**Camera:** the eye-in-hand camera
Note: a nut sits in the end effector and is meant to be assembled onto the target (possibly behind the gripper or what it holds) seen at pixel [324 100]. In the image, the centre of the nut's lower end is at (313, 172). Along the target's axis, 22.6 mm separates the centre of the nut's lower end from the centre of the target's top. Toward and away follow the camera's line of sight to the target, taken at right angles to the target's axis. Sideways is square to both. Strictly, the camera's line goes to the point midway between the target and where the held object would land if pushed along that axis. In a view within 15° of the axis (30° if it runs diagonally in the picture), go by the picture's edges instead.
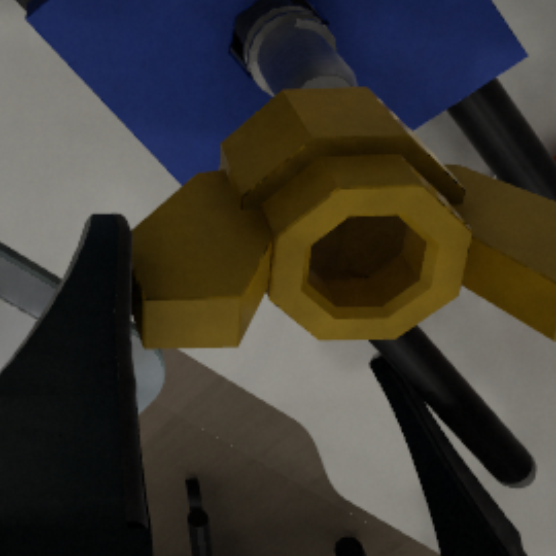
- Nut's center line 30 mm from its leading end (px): (376, 281)
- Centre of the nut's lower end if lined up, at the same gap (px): (365, 156)
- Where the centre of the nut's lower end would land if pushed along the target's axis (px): (280, 115)
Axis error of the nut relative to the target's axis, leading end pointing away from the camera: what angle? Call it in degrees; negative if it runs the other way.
0.5
